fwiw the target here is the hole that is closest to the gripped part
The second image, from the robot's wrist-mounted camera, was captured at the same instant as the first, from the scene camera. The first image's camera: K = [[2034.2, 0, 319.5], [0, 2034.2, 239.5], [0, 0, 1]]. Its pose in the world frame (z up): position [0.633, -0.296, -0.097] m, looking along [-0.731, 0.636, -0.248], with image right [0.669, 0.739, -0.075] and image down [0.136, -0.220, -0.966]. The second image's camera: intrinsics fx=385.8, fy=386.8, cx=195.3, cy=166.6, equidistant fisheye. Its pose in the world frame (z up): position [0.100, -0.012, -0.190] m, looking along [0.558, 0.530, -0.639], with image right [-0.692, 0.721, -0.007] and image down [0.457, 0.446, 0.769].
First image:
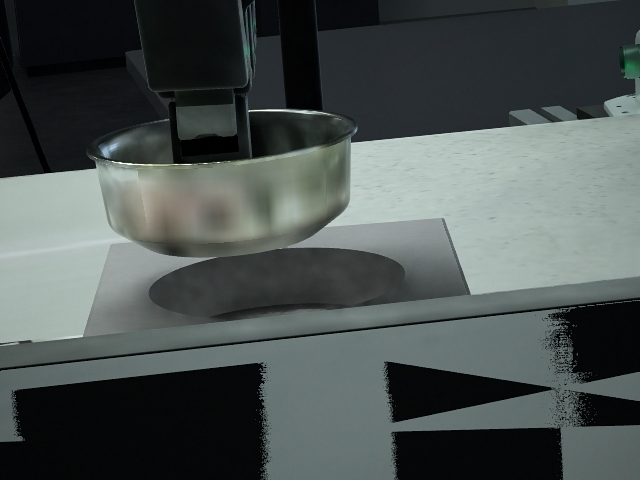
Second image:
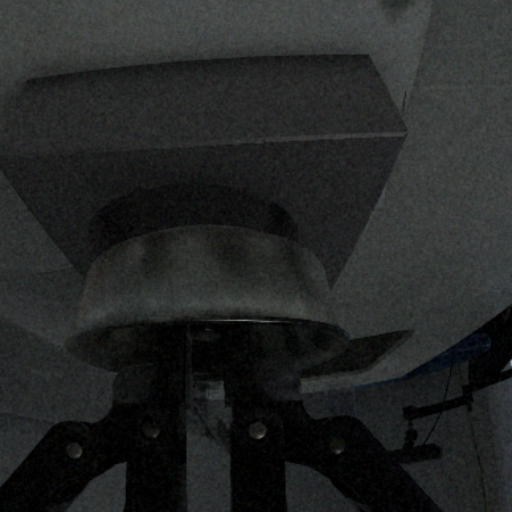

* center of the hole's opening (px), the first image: [276, 281]
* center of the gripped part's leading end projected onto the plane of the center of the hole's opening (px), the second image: [205, 229]
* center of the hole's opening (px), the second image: [193, 247]

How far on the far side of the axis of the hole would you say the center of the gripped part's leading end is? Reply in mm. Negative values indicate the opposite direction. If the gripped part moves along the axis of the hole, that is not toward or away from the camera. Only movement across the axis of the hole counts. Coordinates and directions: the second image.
-12.6

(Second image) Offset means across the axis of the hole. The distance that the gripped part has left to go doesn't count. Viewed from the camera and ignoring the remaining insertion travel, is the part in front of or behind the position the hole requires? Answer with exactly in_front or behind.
in_front
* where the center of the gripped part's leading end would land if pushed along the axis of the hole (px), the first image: [235, 279]
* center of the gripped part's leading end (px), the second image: [205, 267]

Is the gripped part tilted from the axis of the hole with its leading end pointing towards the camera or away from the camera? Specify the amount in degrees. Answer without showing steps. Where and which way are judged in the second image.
away, 1°
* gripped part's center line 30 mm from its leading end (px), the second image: [206, 361]
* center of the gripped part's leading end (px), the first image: [231, 235]

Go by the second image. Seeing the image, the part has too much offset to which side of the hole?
The right

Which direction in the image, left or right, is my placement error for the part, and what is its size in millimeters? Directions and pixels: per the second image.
Right, 4.2 mm
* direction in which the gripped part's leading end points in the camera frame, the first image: [0.08, 0.97, 0.24]
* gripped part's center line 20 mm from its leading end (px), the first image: [225, 168]
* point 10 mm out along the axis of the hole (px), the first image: [274, 248]
